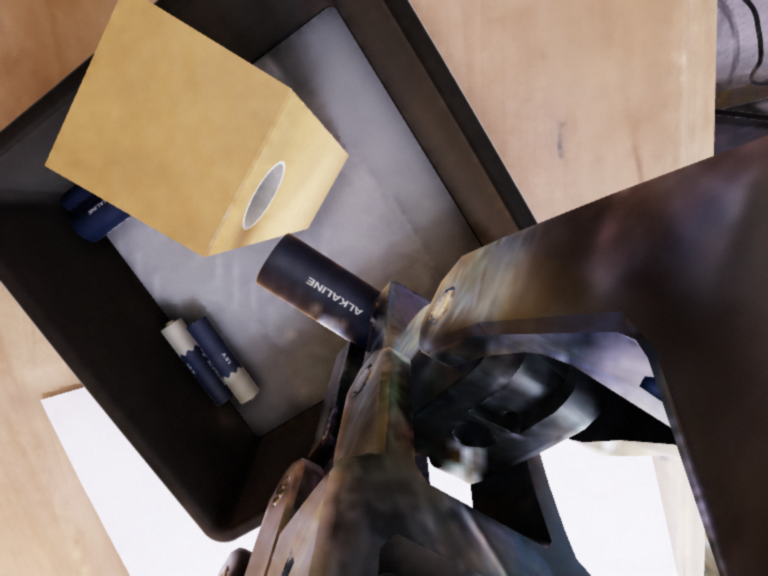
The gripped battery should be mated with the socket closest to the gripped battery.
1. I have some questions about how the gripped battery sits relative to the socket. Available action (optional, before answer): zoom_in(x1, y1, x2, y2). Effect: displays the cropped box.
zoom_in(110, 80, 390, 360)
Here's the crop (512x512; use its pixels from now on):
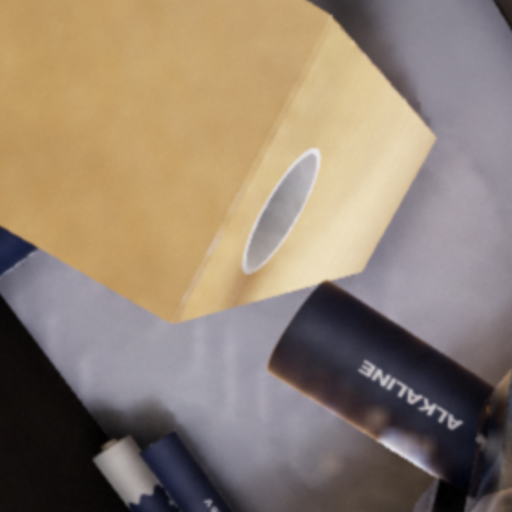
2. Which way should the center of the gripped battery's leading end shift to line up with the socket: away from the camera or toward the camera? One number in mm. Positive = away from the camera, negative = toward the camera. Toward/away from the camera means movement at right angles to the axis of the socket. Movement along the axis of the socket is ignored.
-0.9
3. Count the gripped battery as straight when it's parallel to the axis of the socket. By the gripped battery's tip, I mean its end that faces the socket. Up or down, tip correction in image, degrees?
Down 2°
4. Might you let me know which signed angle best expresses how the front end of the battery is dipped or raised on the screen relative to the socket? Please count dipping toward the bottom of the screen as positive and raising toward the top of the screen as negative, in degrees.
-2°
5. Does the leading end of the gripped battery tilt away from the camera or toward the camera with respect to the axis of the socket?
Toward
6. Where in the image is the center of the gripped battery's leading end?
(296, 324)
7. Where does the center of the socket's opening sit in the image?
(282, 212)
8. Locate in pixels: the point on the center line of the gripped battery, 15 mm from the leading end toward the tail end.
(395, 387)
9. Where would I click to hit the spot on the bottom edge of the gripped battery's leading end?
(265, 370)
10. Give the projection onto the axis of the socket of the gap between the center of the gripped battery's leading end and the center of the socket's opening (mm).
8.4 mm
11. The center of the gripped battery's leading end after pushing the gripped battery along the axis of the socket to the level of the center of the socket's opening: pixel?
(238, 290)
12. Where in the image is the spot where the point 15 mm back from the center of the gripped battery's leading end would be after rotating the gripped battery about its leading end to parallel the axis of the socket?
(398, 383)
